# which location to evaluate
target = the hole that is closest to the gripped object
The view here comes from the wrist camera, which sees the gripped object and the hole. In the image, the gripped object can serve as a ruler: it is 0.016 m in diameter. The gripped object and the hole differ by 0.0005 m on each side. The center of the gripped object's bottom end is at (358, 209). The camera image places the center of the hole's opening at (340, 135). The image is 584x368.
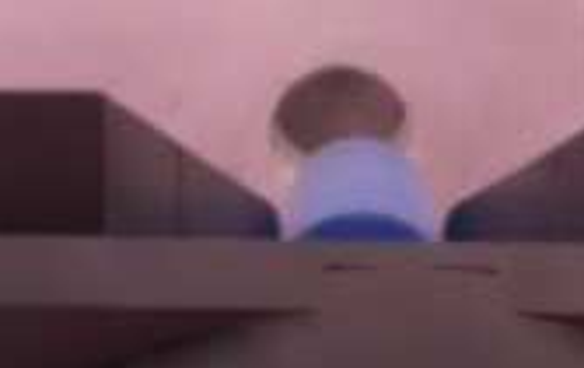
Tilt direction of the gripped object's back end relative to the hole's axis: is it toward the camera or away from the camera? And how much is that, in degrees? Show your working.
If it were straight, the gripped object would be seen about 22° from end-on
It's seen about 9° from end-on
Its back end leans 22 - 9 = 13° toward the camera, so its leading end points away from the camera
Final answer: toward, 13°
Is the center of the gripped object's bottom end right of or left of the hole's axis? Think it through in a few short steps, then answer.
Leading end at (358, 209), hole at (340, 135)
Gap along the axis ≈ 19.9 mm
Pushed straight in, it lands at (355, 147)
Its miss has a component of 14.0 px right
Scale that way ≈ 8.3 px/mm
Offset = 14.0 / 8.3 = 1.7 mm
Final answer: right
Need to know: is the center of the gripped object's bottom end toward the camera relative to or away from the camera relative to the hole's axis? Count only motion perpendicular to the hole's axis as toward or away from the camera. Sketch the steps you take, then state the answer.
Leading end at (358, 209), hole at (340, 135)
Gap along the axis ≈ 19.9 mm
Pushed straight in, it lands at (355, 147)
Its miss has a component of 12.3 px away from the camera
Scale that way ≈ 7.86 px/mm
Offset = 12.3 / 7.86 = 1.6 mm
Final answer: away
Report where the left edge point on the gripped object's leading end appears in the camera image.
(286, 211)
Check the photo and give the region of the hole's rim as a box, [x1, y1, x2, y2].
[269, 67, 411, 202]
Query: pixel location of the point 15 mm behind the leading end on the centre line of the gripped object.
(359, 233)
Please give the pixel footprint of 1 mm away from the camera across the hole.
7.9
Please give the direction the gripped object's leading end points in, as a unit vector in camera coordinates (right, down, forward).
[0.04, -0.03, 1.00]
